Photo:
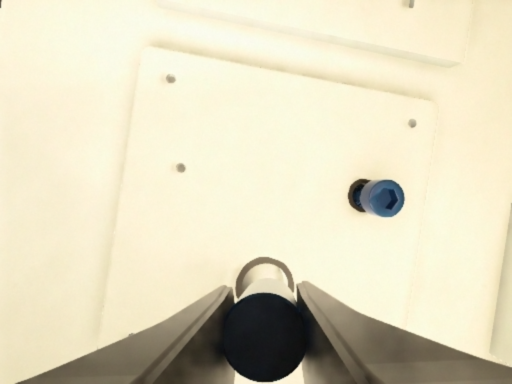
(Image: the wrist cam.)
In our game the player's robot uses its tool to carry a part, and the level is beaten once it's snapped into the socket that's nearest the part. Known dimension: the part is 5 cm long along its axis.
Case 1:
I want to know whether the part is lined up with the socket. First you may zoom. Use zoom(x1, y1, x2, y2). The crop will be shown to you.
zoom(180, 124, 440, 384)
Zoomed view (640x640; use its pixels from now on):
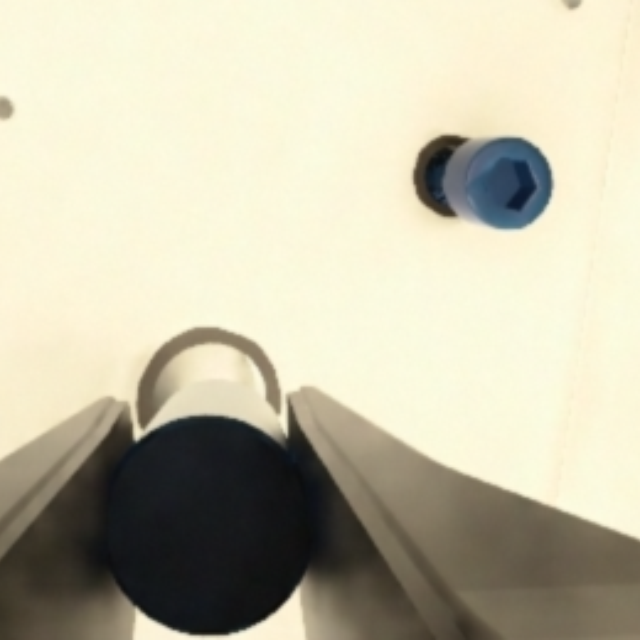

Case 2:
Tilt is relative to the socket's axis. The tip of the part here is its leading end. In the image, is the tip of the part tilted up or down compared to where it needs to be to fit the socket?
down

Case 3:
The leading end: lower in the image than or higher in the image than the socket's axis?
higher

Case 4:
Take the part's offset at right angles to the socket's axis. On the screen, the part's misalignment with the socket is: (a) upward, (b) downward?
(a) upward

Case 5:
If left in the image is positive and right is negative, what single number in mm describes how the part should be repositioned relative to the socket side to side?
-5 mm

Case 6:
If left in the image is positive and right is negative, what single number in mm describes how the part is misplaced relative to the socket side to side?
+5 mm

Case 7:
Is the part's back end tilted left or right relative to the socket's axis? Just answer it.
left

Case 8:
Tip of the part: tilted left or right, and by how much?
Right by 11.7°

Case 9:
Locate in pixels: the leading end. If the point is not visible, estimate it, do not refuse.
(217, 447)

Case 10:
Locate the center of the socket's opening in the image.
(210, 402)

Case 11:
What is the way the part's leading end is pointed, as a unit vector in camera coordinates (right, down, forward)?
[0.04, 0.13, 0.99]

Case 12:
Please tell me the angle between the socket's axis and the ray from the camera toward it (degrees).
16.9

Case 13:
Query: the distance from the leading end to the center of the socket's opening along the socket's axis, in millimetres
32

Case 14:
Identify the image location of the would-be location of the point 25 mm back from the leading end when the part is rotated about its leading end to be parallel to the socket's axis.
(267, 518)

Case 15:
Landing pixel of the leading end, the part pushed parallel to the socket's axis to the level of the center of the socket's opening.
(175, 388)

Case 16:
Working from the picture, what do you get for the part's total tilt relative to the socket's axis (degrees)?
14.8
